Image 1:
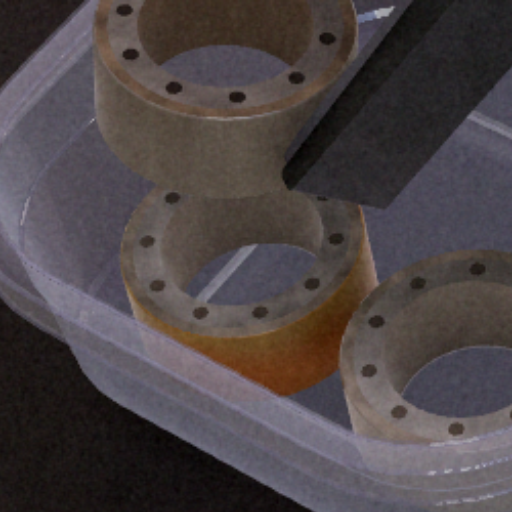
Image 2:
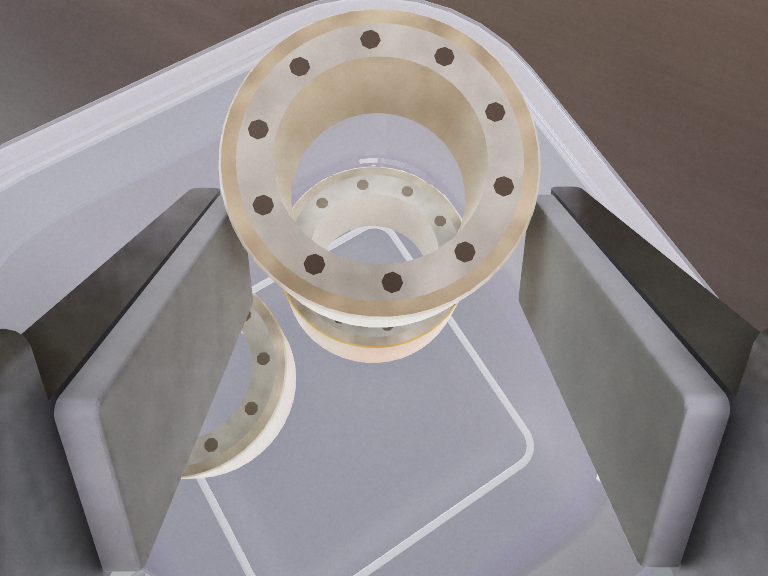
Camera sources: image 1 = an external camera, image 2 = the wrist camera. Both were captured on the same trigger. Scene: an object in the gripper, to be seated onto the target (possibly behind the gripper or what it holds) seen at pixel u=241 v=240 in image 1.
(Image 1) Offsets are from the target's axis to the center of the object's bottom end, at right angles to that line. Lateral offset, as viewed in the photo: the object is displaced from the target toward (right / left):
Right
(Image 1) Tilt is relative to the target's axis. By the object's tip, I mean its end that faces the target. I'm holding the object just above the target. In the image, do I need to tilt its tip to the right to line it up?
Yes
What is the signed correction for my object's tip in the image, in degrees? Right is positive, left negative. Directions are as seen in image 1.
10.3°
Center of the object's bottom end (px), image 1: (224, 105)
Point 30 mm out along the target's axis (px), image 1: (209, 121)
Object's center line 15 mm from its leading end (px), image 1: (225, 37)
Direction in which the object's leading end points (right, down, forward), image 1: [0.03, 0.66, 0.75]
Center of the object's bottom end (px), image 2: (378, 196)
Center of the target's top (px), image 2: (374, 252)
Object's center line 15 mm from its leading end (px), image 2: (380, 165)
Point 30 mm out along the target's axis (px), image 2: (379, 186)
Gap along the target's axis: 32.3 mm
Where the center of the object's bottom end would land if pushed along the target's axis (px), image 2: (373, 265)
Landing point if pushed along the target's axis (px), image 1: (258, 234)
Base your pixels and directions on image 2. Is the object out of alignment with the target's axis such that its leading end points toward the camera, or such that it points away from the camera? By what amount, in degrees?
Away, 10.4°
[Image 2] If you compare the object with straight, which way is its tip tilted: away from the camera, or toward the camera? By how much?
Away from the camera, 10.4 degrees
